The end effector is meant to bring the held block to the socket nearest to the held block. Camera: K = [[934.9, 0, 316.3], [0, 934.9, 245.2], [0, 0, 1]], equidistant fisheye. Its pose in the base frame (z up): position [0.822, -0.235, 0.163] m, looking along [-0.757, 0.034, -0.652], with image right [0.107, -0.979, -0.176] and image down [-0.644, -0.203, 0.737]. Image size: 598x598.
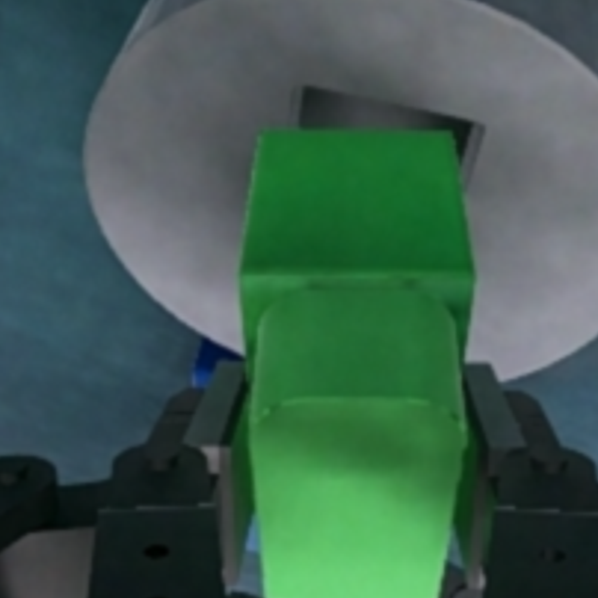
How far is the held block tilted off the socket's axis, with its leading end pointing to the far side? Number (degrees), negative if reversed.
10

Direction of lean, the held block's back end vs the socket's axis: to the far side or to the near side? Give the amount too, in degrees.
10° to the near side

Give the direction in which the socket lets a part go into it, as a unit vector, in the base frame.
[0.00, 0.00, -1.00]

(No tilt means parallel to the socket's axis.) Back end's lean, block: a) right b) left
a

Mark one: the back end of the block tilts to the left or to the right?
right

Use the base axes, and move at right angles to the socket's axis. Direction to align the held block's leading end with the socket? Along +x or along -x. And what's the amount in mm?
2 mm -x

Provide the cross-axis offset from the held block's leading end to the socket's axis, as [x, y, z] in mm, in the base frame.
[-1.6, -0.1, 0.0]

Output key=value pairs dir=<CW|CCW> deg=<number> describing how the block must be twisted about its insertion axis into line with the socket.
dir=CW deg=8

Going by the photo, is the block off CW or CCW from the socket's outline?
It's off 8° CCW.

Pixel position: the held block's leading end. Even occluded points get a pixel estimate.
[353, 274]

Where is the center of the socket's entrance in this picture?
[362, 230]

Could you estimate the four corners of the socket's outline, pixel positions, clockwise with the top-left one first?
[291, 82], [489, 123], [416, 344], [265, 312]

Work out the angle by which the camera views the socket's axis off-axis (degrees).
48

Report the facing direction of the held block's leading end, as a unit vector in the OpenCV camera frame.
[0.03, -0.64, 0.77]

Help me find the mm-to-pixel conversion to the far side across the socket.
3.4

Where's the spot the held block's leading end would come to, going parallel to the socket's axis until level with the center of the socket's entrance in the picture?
[363, 225]

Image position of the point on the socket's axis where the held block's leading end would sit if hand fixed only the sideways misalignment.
[352, 280]
